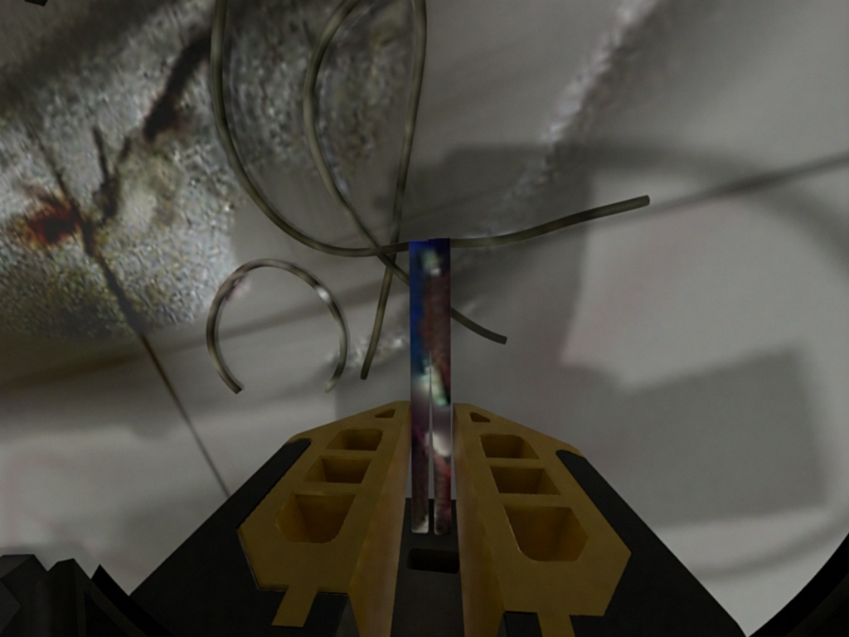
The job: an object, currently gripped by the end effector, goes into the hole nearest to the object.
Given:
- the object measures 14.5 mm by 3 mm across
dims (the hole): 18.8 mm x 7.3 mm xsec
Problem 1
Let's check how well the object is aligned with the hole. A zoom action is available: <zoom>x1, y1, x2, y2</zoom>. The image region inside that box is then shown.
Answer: <zoom>330, 430, 510, 610</zoom>
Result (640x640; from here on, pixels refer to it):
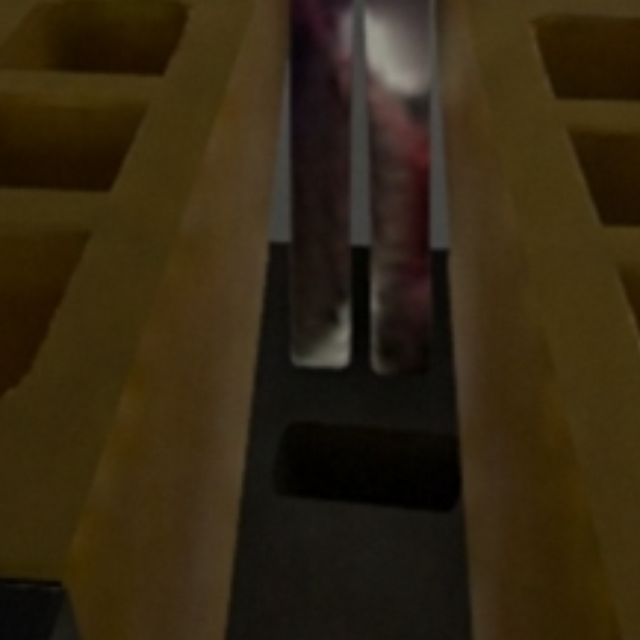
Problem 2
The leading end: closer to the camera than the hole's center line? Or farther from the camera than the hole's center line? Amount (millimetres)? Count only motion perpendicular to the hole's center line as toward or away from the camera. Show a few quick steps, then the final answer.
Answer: Leading end at [361, 359], hole at [367, 464]
Gap along the axis ≈ 3.4 mm
Pushed straight in, it lands at [366, 384]
Its miss has a component of 77.5 px farther from the camera
Scale that way ≈ 9.75 px/mm
Offset = 77.5 / 9.75 = 7.9 mm
=> Farther, 7.9 mm
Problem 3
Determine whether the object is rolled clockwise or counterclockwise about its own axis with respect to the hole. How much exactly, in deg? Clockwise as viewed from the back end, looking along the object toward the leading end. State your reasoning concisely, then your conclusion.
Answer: Across its leading end, its midline runs from [292, 357] to [430, 361]
Matched to the hole, that would run from [293, 347] to [430, 372]
So it's rolled about 9° counterclockwise
=> Counterclockwise, 9°
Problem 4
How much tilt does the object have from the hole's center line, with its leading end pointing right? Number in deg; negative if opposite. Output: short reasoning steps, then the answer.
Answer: Leading end at [361, 359]
30 mm back along its center line: [359, 127]
If it were straight, that would be at [315, 123]
The difference has a component of 42.1 px right
At about 10.4 px/mm, that's 42.1 / 10.4 = 4.0 mm
Its back end leans asin(4.0 / 30) = 8° that way, so its leading end points left
=> -8
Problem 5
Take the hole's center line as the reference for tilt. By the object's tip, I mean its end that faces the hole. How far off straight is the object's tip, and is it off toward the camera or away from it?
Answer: 3°, away from the camera
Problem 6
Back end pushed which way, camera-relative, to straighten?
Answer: Away from the camera.
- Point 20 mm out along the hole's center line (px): [335, 305]
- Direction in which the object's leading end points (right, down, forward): [0.01, 0.95, 0.30]
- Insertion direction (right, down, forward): [0.16, 0.95, 0.26]
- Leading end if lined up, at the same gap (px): [361, 438]
